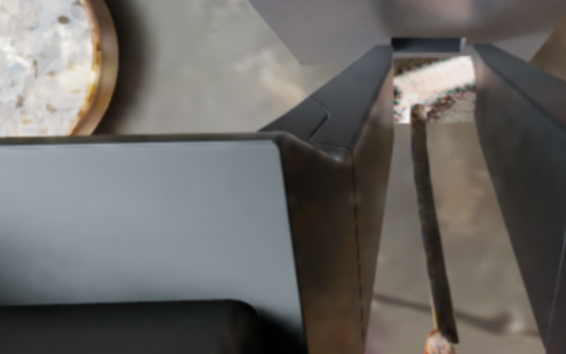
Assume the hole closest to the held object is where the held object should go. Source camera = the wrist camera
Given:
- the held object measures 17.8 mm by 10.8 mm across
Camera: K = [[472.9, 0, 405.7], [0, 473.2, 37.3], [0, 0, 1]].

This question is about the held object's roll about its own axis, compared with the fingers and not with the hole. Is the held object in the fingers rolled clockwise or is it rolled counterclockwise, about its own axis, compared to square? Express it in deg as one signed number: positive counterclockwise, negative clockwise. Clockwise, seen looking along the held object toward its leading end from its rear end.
3.4

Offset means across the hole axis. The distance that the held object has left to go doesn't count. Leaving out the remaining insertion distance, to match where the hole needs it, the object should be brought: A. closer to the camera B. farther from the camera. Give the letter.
B

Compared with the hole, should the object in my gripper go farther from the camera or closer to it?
It should go farther from the camera.

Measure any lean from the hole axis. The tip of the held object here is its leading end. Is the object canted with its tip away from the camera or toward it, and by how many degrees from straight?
Tip away from the camera, 26.3°

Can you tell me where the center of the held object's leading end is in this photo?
(432, 72)

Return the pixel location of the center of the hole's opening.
(426, 45)

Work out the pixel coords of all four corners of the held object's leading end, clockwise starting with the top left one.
(392, 57), (473, 55), (470, 87), (395, 88)

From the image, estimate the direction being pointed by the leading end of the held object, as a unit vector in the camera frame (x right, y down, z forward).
[0.02, -0.70, 0.72]

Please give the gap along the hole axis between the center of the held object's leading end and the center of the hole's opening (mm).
8.7 mm

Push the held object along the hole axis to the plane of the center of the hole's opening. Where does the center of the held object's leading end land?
(432, 36)

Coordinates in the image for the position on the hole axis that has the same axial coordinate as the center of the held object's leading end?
(426, 79)

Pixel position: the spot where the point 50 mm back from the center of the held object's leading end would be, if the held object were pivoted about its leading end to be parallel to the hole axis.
(434, 321)

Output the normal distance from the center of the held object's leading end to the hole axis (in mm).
6.5 mm
